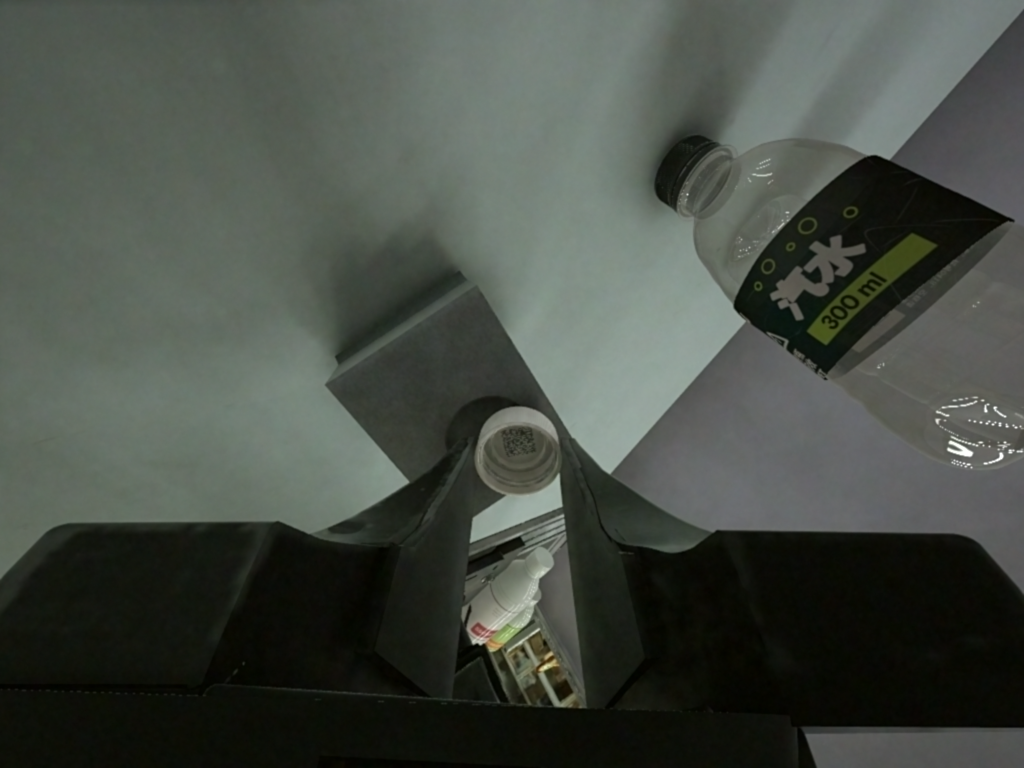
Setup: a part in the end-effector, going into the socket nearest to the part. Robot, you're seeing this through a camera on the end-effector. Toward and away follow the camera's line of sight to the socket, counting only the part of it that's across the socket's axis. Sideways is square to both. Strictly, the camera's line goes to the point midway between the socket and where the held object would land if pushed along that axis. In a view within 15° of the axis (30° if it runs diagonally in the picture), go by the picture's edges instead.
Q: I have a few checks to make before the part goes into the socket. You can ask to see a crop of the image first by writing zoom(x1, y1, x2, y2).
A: zoom(350, 300, 620, 570)
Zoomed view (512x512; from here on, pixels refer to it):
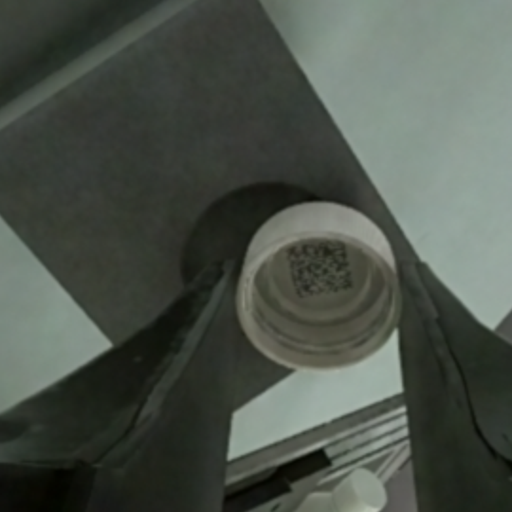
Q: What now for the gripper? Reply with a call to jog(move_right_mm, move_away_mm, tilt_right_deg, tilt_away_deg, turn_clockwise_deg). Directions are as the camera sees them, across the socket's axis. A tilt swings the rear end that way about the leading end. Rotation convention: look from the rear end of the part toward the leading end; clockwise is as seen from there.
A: jog(-9.4, -4.2, 15, 2, 0)
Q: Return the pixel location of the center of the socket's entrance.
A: (265, 261)
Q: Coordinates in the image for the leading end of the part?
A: (319, 265)
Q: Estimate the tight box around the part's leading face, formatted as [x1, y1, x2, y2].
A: [247, 199, 392, 327]
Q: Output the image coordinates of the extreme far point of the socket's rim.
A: (297, 325)
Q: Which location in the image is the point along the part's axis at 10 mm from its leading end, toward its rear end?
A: (318, 292)
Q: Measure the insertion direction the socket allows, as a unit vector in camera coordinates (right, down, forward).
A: [-0.22, -0.30, 0.93]
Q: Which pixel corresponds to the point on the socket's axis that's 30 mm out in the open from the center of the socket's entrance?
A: (296, 337)
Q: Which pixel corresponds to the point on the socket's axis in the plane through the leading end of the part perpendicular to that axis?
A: (268, 270)
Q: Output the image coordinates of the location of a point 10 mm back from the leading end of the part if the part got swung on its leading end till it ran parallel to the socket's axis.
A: (332, 288)
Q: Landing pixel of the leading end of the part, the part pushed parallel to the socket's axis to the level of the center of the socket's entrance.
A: (315, 257)
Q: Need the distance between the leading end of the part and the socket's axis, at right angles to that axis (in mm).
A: 10
